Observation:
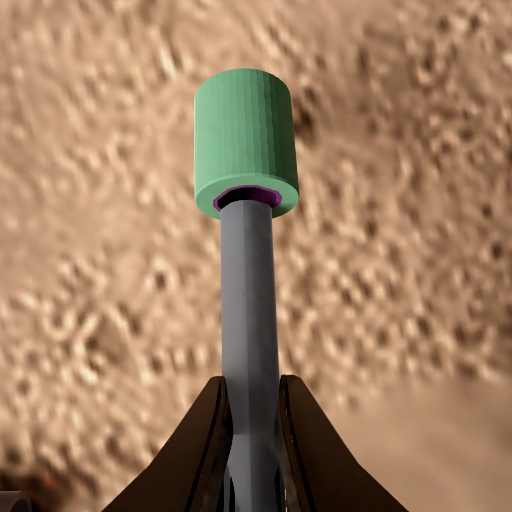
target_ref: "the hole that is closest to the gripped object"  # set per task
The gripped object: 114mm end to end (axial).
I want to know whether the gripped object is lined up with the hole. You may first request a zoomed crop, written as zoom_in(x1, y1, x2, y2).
zoom_in(120, 170, 380, 430)
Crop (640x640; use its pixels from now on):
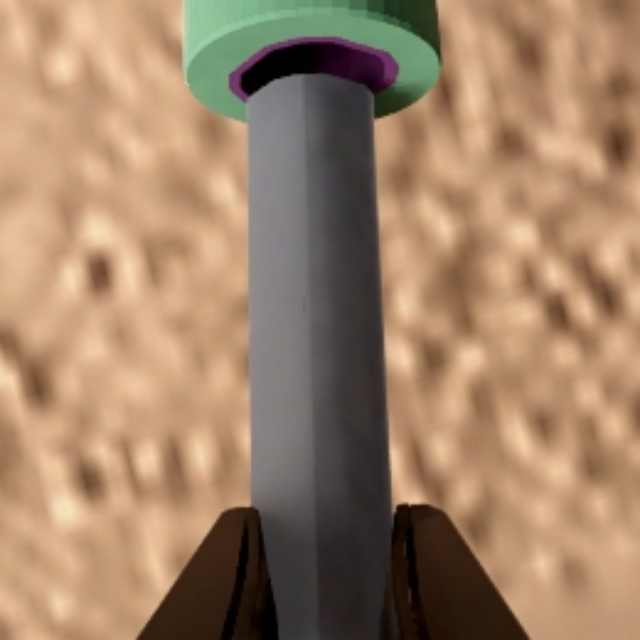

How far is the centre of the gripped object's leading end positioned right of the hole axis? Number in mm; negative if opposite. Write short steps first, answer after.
Leading end at (309, 101), hole at (313, 78)
Gap along the axis ≈ 0.5 mm
Pushed straight in, it lands at (309, 96)
Its miss has a component of 5.0 px left
Scale that way ≈ 10.31 px/mm
Offset = 5.0 / 10.31 = 0.5 mm
So: -0.5

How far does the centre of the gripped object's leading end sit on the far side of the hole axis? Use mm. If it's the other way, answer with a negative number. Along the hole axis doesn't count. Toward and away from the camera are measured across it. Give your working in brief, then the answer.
Leading end at (309, 101), hole at (313, 78)
Gap along the axis ≈ 0.5 mm
Pushed straight in, it lands at (309, 96)
Its miss has a component of 18.2 px away from the camera
Scale that way ≈ 4.53 px/mm
Offset = 18.2 / 4.53 = 4.0 mm
So: 4.0

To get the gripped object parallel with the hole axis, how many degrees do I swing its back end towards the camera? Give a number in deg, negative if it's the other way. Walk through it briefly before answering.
If it were straight, the gripped object would be seen about 65° from end-on
It's seen about 66° from end-on
Its back end leans 66 - 65 = 1° away from the camera, so its leading end points towards the camera
So: 1

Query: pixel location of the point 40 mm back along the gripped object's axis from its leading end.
(321, 522)

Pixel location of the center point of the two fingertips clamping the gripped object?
(323, 570)

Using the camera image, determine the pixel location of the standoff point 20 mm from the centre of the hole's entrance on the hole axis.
(322, 280)

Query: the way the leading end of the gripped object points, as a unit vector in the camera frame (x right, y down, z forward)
[-0.03, -0.95, 0.32]

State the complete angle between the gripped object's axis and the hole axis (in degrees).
1 deg
